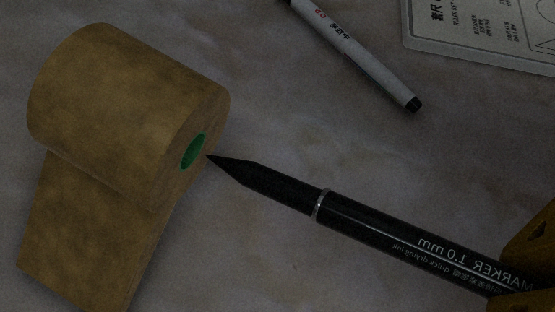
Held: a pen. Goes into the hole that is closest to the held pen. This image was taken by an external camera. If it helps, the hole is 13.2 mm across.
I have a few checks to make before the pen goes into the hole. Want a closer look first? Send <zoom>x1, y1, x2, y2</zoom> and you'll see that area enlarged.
<zoom>140, 110, 290, 260</zoom>
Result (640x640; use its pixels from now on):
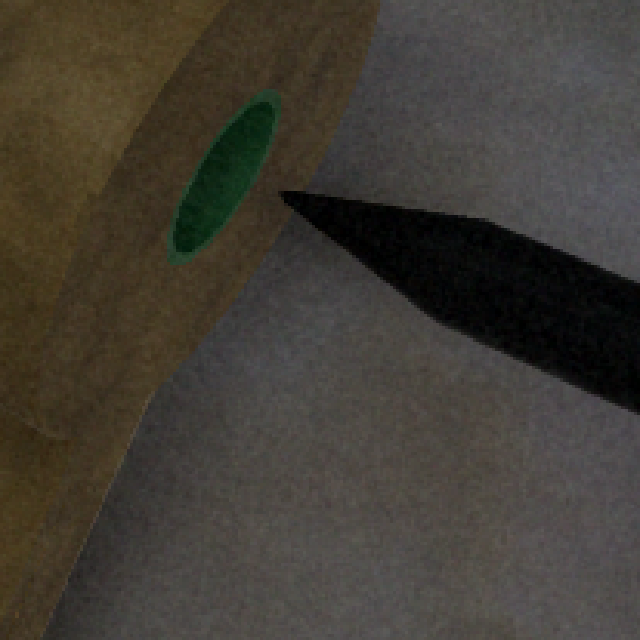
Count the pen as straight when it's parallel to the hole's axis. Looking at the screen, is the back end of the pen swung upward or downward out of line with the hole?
upward
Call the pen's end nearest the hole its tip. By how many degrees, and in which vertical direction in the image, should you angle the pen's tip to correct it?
6° up
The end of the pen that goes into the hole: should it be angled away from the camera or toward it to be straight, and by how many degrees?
Toward the camera, 11°
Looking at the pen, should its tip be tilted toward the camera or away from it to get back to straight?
toward
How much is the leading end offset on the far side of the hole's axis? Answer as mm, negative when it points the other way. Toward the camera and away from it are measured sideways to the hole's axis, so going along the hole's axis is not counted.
-1.2
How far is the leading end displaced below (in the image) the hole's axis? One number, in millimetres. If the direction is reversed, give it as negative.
-1.0
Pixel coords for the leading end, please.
[279, 192]
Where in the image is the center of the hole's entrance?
[224, 177]
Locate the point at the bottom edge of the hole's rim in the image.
[179, 253]
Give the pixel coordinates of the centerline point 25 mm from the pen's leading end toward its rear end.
[572, 320]
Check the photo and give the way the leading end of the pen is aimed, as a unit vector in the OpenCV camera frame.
[-0.88, -0.36, 0.31]
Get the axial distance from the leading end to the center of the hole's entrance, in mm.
4.6 mm
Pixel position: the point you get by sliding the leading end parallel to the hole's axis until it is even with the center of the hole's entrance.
[228, 163]
